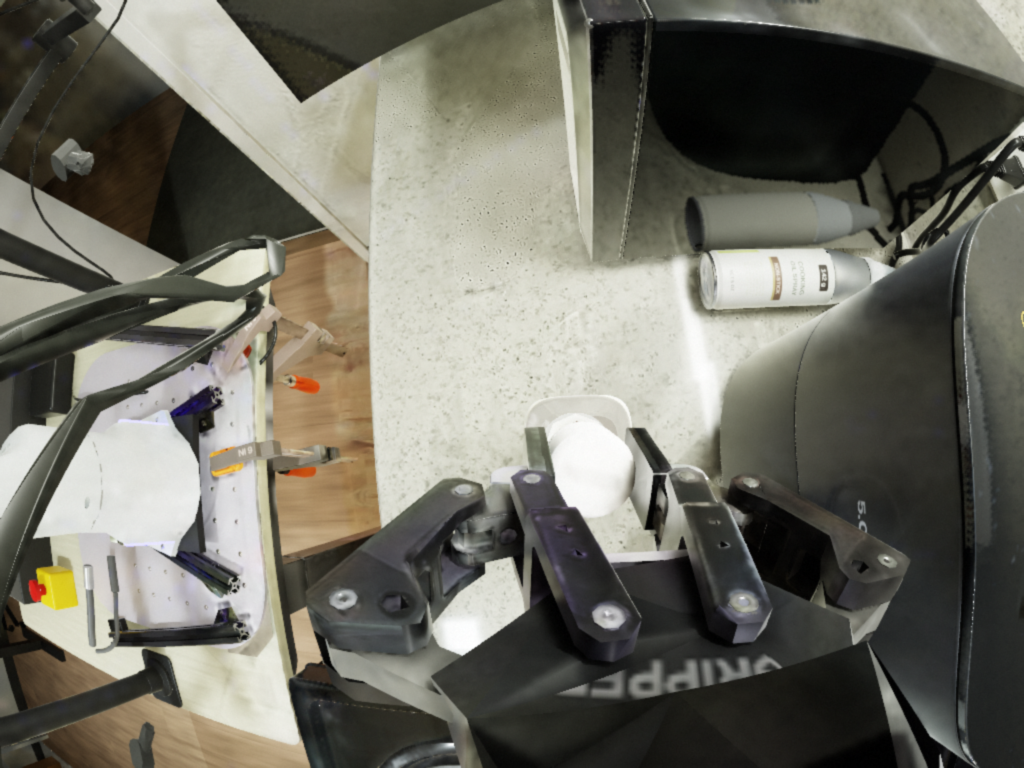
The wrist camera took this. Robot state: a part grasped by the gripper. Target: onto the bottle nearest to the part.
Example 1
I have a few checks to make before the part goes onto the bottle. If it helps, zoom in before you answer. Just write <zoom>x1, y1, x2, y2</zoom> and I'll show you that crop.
<zoom>510, 400, 660, 550</zoom>
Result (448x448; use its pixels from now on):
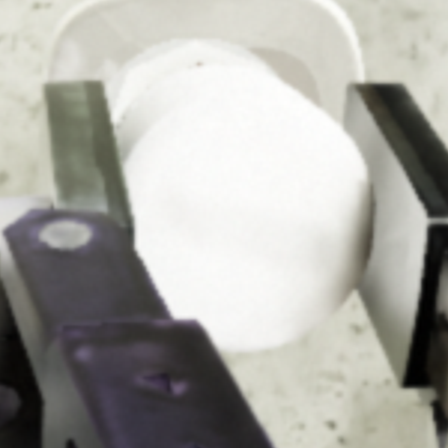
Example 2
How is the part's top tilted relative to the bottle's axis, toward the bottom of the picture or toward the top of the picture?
Down
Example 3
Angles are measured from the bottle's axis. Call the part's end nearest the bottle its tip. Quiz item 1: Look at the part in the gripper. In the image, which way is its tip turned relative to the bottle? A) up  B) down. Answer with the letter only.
A
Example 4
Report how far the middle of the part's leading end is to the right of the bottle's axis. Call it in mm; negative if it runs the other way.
2.8
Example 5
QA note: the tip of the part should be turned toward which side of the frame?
Right
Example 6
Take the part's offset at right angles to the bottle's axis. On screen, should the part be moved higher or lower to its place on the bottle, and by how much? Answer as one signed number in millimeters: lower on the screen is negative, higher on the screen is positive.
+6.9 mm
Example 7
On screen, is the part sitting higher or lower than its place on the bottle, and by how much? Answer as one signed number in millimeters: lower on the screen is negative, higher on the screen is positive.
-6.9 mm
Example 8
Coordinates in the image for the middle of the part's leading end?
[219, 185]
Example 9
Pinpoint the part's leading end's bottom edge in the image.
[216, 305]
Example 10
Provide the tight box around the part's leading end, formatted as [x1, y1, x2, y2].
[97, 64, 338, 303]
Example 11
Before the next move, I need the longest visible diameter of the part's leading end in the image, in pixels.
241
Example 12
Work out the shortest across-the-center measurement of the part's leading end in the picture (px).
238
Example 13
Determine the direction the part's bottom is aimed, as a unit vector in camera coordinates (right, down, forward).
[0.01, -0.01, 1.00]
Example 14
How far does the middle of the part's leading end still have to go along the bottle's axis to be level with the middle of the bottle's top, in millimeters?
Hard to tell from nearly end-on: probably 0 to 20 mm. A side view would help.
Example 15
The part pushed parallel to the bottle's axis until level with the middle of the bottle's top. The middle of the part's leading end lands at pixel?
[219, 185]
